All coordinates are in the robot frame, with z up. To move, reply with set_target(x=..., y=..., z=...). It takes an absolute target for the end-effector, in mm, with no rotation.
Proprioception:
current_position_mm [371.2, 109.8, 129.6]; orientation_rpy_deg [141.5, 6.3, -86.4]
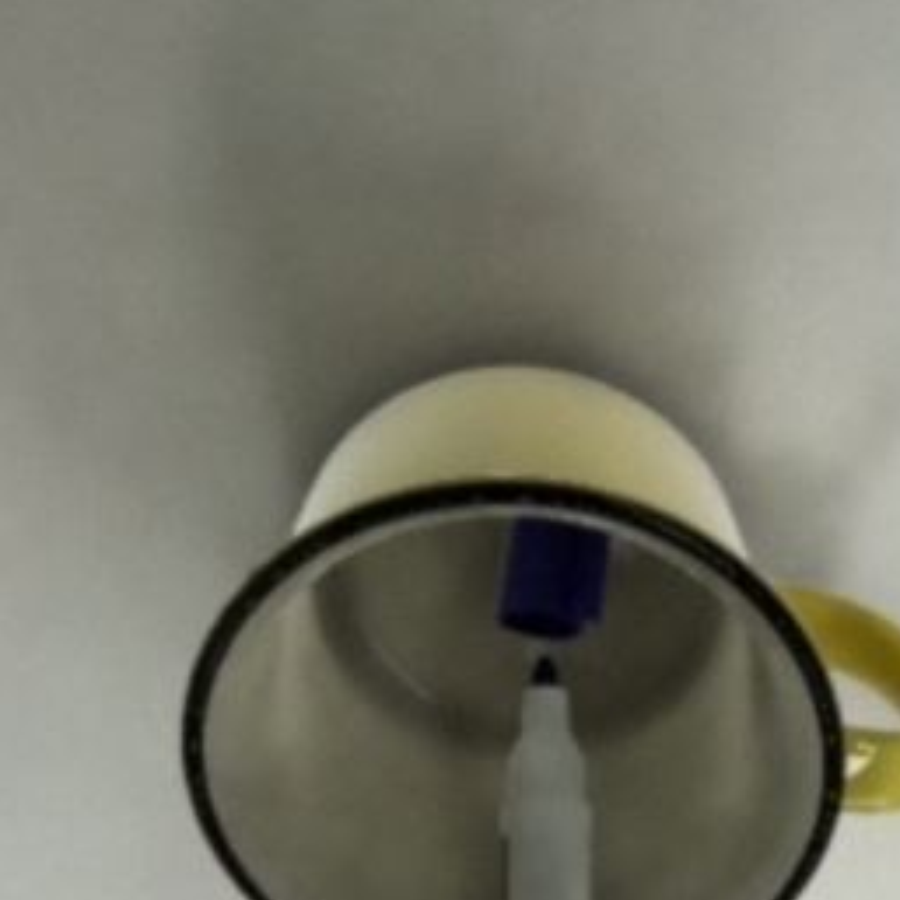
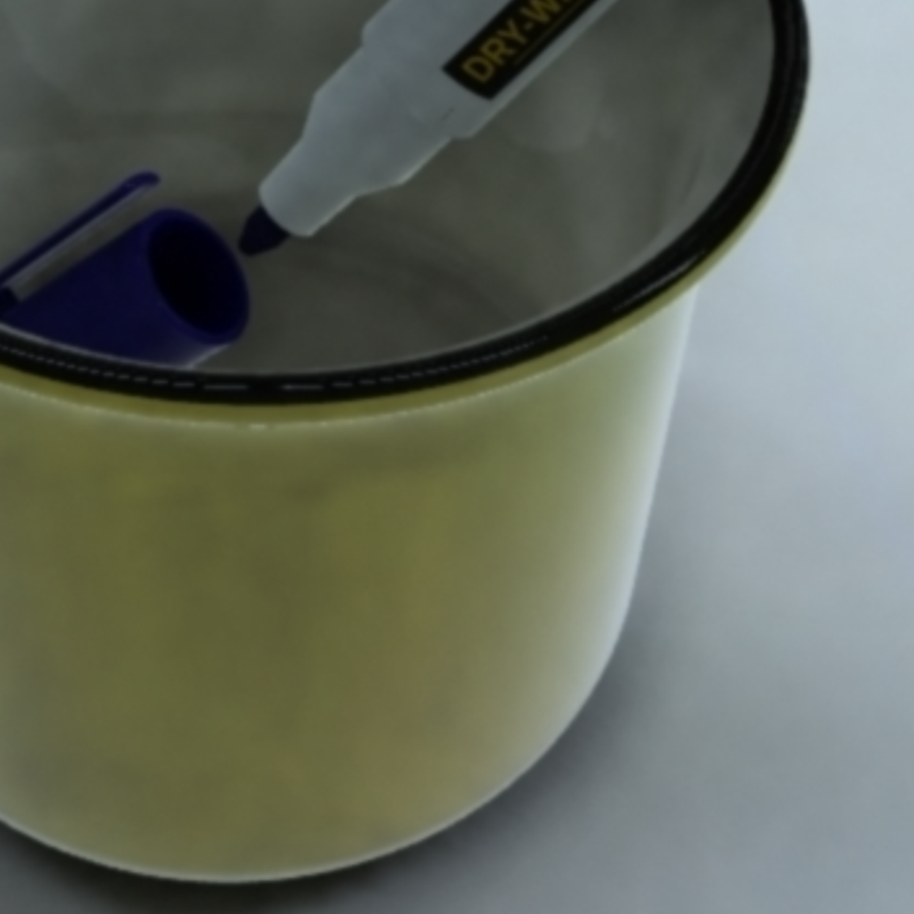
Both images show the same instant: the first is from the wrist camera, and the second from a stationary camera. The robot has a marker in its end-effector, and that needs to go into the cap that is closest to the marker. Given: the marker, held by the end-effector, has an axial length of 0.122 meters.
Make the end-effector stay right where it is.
set_target(x=371.2, y=109.8, z=129.6)
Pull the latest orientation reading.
[141.5, 6.3, -86.4]
